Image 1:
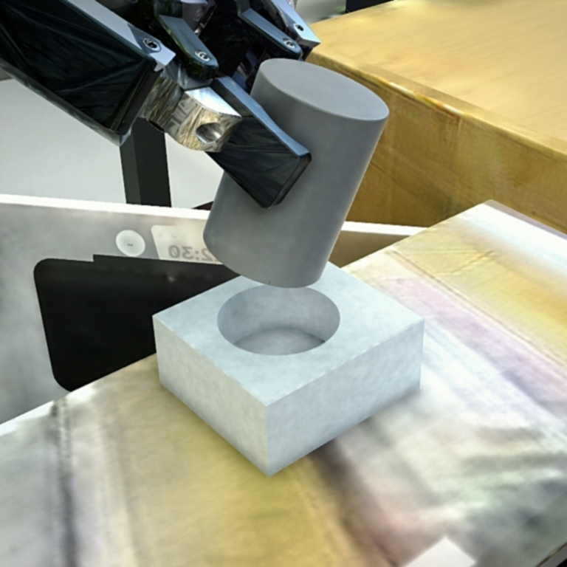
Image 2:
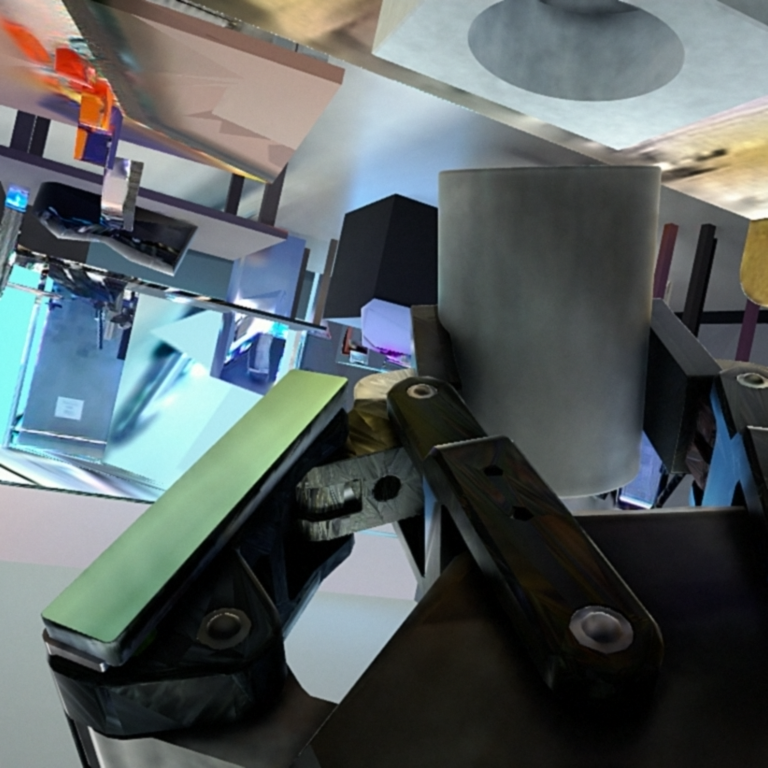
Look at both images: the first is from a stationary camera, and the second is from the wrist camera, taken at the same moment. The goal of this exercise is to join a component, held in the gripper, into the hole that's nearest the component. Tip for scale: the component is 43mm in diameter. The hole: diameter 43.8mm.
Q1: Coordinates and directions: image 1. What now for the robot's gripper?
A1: Tilt the component's tail end 20 degrees to the left and 3 degrees toward the viewer, pivoting on its leading end. Move the component 4.7 mm to the right and 1.8 mm toward the viewer. Then guide it straight in.

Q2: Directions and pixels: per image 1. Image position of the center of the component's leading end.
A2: (262, 252)

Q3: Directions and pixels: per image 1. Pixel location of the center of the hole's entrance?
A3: (278, 317)

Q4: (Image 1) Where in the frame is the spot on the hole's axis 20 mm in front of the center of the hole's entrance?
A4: (277, 270)

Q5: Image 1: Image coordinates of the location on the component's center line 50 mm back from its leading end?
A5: (313, 120)

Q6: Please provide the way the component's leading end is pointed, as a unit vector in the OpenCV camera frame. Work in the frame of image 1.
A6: [-0.33, 0.82, 0.47]

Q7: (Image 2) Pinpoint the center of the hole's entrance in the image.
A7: (572, 53)

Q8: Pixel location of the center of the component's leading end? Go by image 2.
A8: (546, 168)

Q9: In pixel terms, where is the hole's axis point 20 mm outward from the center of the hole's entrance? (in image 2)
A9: (552, 148)

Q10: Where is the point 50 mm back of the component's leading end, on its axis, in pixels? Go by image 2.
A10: (538, 410)

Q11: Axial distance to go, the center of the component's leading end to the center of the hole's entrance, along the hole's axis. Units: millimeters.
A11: 26.2 mm

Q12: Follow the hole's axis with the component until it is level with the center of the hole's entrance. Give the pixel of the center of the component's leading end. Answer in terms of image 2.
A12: (573, 41)

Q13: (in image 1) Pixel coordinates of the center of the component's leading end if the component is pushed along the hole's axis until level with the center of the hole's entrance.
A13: (265, 315)
